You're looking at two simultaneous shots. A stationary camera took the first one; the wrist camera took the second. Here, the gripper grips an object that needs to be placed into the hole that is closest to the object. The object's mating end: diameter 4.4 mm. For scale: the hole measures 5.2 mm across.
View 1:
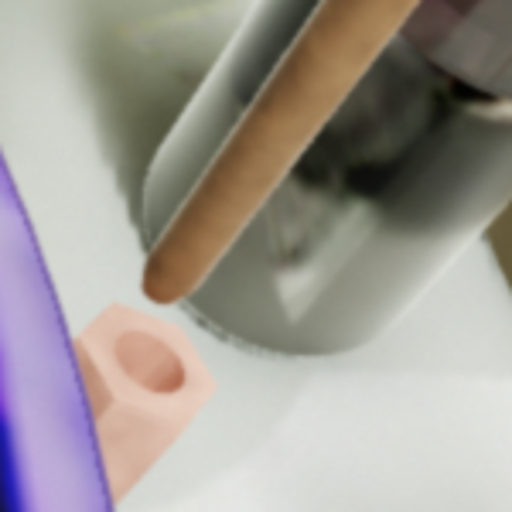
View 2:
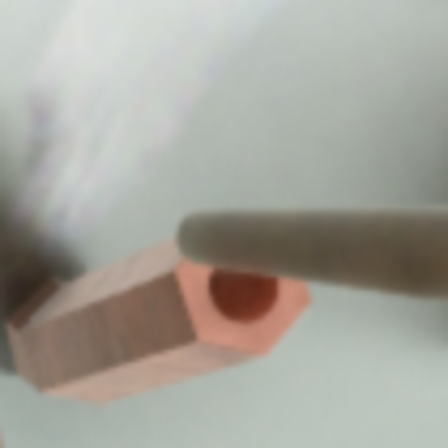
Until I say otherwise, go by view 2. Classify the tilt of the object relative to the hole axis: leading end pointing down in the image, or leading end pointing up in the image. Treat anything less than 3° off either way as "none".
Up

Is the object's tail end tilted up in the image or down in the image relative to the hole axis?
Down

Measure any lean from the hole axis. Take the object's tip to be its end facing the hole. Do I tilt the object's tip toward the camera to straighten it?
Yes.

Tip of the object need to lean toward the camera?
Yes

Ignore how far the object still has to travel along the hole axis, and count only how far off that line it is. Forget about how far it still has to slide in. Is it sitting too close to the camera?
Yes

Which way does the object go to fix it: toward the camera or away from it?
Away from the camera, 3 mm.
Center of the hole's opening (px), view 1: (150, 361)
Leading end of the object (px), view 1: (159, 290)
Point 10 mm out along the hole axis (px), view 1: (241, 258)
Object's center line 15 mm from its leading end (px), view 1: (269, 139)
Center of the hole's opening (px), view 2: (243, 286)
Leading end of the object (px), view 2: (195, 237)
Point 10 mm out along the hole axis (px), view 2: (292, 268)
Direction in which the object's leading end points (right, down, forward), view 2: [-0.49, 0.02, 0.87]
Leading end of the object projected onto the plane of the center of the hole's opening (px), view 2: (188, 240)
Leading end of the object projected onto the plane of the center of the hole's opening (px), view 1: (145, 306)

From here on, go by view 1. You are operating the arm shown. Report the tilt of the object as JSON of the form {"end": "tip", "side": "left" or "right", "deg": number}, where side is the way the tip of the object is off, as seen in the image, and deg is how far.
{"end": "tip", "side": "right", "deg": 4}
